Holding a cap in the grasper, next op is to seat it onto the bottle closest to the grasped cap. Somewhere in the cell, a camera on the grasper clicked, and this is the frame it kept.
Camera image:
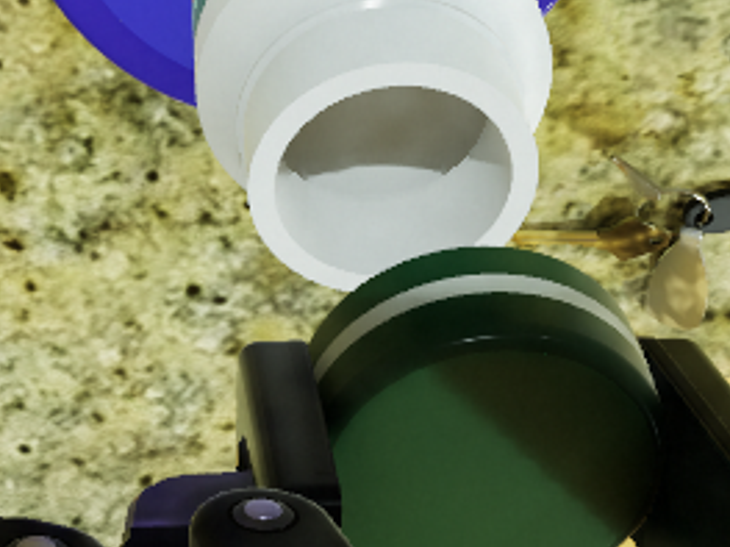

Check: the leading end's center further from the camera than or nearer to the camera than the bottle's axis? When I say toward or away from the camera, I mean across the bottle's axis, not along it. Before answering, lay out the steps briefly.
Leading end at (467, 387), bottle at (393, 185)
Gap along the axis ≈ 36.1 mm
Pushed straight on, it lands at (423, 189)
Its miss has a component of 9.7 px further from the camera
Scale that way ≈ 6.03 px/mm
Offset = 9.7 / 6.03 = 1.6 mm
Answer: further
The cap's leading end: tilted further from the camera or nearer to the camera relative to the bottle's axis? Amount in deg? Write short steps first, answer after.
If it were straight, the cap would be seen about 46° from end-on
It's seen about 41° from end-on
Its back end leans 46 - 41 = 5° nearer to the camera, so its leading end points further from the camera
Answer: 5 degrees further
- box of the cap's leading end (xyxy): [297, 246, 639, 512]
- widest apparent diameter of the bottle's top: 294 px
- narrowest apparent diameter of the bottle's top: 229 px
